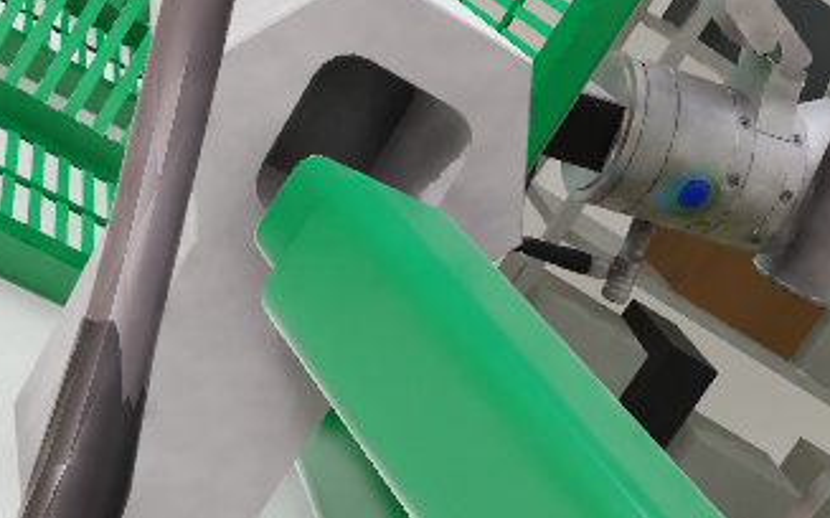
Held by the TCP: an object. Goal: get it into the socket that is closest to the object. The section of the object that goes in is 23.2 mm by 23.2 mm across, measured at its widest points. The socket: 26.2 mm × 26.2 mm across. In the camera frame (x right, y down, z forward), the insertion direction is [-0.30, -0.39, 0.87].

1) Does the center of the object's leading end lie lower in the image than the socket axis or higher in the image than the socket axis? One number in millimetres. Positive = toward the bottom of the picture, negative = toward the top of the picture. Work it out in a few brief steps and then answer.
Leading end at (318, 213), socket at (365, 162)
Gap along the axis ≈ 5.8 mm
Pushed straight in, it lands at (310, 200)
Its miss has a component of 32.3 px toward the bottom of the picture
Scale that way ≈ 6.65 px/mm
Offset = 32.3 / 6.65 = 4.9 mm
So: 4.9

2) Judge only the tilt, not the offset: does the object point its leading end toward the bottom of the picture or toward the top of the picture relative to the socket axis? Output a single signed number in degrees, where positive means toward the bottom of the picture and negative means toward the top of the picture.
-13

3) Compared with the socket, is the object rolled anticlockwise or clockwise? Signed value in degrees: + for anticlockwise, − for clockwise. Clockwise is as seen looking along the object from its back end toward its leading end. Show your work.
Across its leading end, its midline runs from (287, 259) to (350, 166)
Matched to the socket, that would run from (288, 260) to (349, 165)
So it's rolled about 1° clockwise
So: -1

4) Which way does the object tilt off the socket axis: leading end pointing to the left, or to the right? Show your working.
Leading end at (318, 213)
50 mm back along its center line: (487, 422)
If it were straight, that would be at (403, 357)
The difference has a component of 88.1 px to the right
At about 8.39 px/mm, that's 88.1 / 8.39 = 10.5 mm
Its back end leans asin(10.5 / 50) = 12° that way, so its leading end points to the left
So: Left

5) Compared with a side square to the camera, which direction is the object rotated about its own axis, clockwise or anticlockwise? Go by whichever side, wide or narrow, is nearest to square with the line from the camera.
Anticlockwise

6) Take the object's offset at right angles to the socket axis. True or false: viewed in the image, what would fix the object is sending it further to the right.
True

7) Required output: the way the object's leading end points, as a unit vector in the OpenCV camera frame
[-0.49, -0.55, 0.68]

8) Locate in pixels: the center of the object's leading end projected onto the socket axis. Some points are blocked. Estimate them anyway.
(374, 174)
